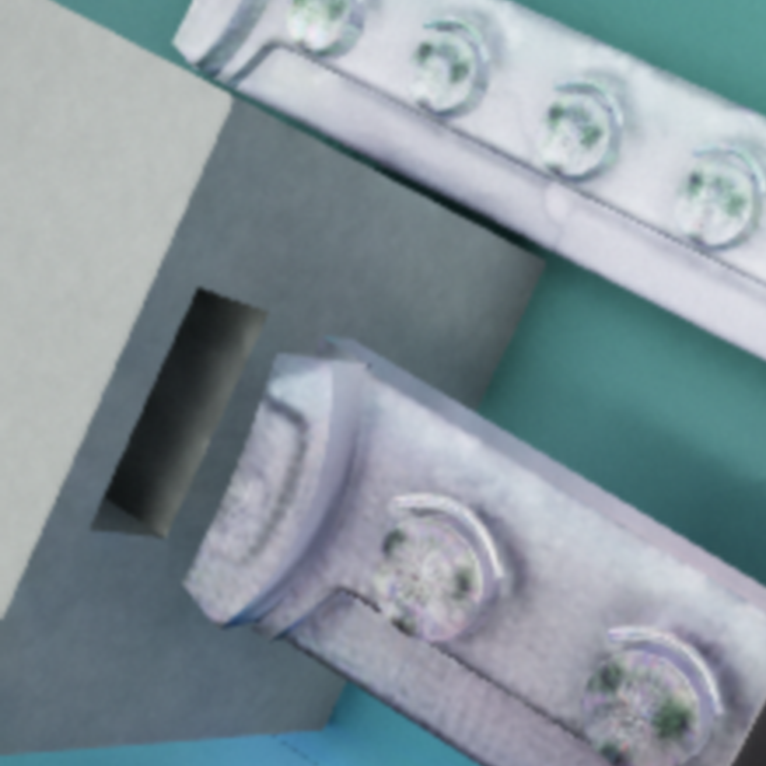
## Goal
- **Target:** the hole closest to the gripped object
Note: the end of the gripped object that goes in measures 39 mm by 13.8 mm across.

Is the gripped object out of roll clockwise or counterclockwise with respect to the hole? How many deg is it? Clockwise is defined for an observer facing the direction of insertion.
counterclockwise, 7 degrees
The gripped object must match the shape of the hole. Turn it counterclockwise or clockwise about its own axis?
clockwise
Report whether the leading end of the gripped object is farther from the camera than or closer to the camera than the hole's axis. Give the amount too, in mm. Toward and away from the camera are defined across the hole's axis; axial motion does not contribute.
closer, 19.4 mm
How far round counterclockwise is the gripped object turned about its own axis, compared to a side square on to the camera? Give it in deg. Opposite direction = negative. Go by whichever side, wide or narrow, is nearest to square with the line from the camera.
+22
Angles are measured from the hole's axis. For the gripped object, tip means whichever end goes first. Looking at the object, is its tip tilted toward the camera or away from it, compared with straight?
toward
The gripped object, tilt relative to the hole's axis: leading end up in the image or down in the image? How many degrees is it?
0 degrees
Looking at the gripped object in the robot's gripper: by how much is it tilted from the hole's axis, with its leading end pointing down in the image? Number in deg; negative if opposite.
0
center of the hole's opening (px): (181, 418)
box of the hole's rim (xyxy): [88, 287, 269, 538]
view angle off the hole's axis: 48 degrees
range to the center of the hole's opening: 23.5 cm
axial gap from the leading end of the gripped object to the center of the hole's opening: 33.3 mm
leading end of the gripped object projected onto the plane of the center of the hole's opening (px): (90, 361)
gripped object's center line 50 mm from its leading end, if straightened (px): (559, 650)
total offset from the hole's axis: 19.4 mm
